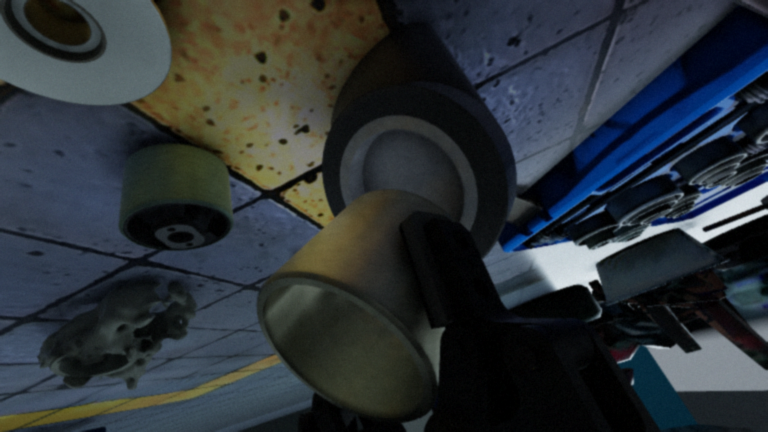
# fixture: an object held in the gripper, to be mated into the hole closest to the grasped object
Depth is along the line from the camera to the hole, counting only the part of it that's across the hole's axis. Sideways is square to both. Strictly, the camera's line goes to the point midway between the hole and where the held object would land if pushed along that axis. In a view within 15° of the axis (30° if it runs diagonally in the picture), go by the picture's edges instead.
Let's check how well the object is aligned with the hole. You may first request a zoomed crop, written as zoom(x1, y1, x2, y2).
zoom(280, 0, 680, 400)
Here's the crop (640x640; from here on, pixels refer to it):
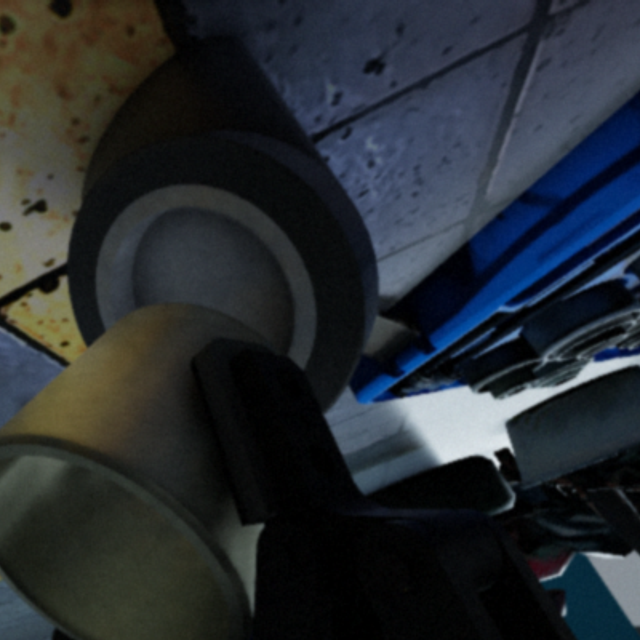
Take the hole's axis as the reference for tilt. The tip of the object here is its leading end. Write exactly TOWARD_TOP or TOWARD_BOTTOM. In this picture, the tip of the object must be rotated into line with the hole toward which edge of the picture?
TOWARD_BOTTOM
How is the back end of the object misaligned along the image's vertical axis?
Tilted down
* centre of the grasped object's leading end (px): [195, 405]
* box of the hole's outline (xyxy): [110, 207, 293, 399]
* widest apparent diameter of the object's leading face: 232 px
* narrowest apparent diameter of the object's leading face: 171 px
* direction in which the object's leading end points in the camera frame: [0.41, -0.48, 0.78]
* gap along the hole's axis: 28.7 mm
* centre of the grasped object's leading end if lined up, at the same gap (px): [152, 342]
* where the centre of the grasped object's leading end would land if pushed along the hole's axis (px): [231, 365]
